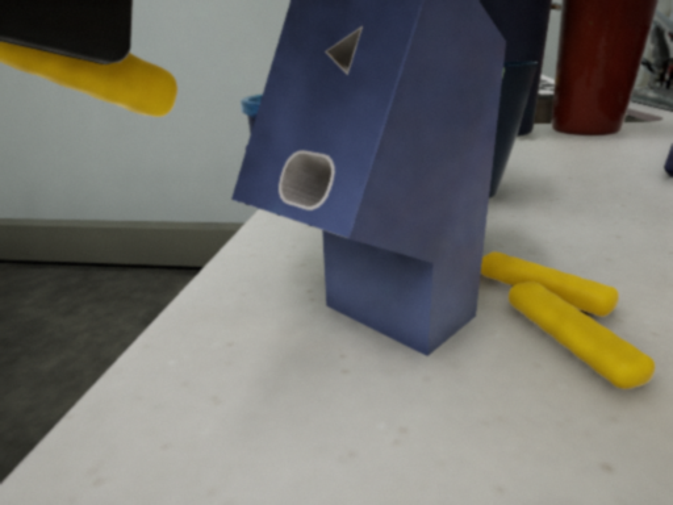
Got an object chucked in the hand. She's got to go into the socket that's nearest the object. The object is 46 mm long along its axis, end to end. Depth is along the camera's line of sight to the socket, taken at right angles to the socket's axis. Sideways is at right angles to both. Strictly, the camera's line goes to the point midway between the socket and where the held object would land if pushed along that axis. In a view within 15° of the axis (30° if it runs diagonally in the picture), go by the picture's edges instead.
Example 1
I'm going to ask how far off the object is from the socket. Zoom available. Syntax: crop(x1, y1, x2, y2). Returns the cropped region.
crop(60, 0, 460, 400)
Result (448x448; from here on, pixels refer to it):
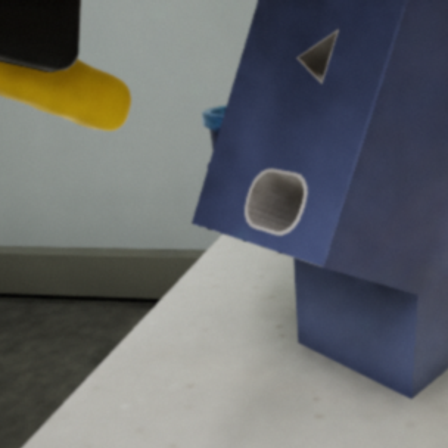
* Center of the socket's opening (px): [274, 201]
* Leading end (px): [120, 110]
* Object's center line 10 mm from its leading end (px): [66, 88]
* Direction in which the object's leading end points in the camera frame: [0.64, 0.12, 0.76]
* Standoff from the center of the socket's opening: 34.8 mm
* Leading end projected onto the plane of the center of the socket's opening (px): [254, 171]
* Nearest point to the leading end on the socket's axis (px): [136, 145]
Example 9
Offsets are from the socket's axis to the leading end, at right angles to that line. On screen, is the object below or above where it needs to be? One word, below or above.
above
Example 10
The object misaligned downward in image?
No
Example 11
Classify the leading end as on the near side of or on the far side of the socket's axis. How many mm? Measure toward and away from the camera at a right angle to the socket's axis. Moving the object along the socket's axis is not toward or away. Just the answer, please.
10.3 mm to the far side
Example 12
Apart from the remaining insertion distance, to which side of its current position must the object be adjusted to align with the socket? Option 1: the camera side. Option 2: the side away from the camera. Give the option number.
1
